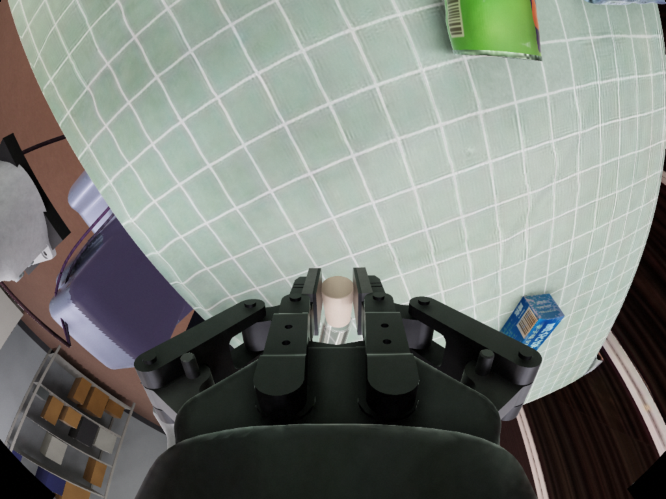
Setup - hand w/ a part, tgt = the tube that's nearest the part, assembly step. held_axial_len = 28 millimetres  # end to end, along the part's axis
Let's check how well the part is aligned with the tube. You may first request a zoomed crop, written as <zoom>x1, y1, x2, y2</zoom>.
<zoom>290, 270, 390, 370</zoom>
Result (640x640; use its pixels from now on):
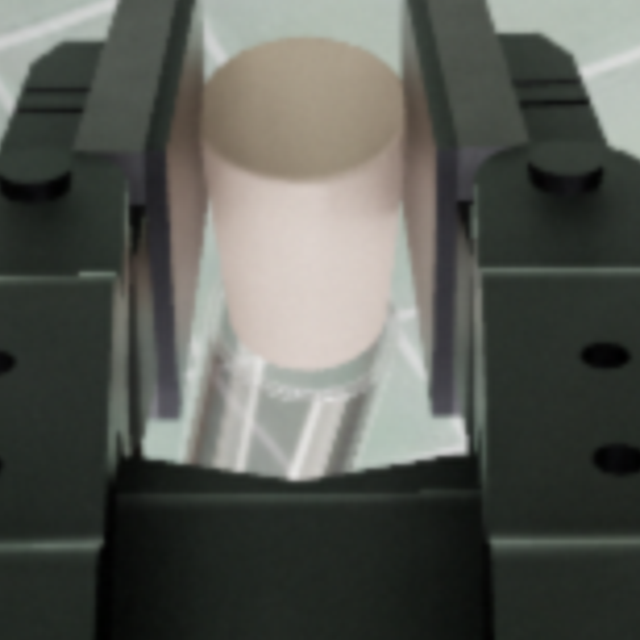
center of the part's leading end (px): (308, 311)
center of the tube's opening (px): (304, 317)
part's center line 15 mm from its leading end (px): (305, 206)
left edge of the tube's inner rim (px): (220, 295)
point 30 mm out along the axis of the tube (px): (358, 105)
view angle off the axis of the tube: 40°
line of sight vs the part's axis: 40°
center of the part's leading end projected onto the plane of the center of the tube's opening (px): (303, 330)
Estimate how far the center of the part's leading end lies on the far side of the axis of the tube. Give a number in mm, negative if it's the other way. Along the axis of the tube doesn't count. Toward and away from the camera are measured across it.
-1.6
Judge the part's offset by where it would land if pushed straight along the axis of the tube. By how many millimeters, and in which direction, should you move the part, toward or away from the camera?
1.6 mm away from the camera
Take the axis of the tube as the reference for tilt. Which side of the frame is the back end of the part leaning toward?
Left
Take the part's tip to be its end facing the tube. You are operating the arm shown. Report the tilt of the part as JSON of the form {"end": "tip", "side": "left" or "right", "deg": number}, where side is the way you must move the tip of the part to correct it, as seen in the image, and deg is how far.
{"end": "tip", "side": "left", "deg": 10}
